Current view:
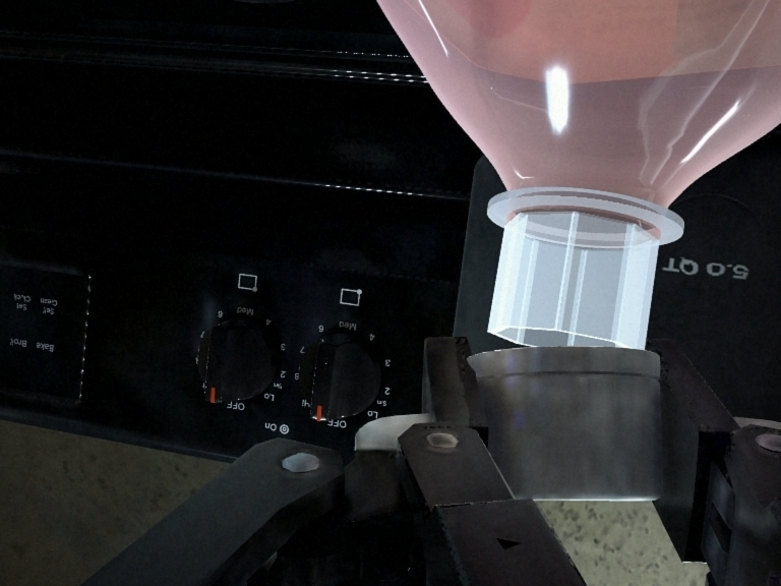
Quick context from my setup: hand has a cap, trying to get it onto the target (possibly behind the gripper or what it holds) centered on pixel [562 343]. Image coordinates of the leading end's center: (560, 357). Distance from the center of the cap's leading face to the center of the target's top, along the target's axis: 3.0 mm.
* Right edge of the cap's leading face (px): (659, 354)
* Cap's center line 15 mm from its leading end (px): (564, 448)
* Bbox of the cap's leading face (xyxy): [465, 341, 659, 369]
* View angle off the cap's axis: 82°
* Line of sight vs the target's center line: 81°
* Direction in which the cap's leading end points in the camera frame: [0.00, -0.98, 0.22]
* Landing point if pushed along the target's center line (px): (562, 339)
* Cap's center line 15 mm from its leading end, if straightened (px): (547, 446)
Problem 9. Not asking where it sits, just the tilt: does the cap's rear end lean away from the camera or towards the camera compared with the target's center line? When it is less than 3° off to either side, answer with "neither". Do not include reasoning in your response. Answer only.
neither
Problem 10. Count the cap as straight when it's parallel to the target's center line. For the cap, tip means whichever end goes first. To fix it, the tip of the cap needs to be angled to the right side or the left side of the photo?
It needs to be angled to the right side.
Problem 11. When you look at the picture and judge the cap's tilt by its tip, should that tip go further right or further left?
The tip should go further right.
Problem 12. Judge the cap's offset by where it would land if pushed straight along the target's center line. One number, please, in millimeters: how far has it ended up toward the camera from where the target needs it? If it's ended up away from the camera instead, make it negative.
+4.1 mm
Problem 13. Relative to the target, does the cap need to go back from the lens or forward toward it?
Back from the lens, 4.1 mm.
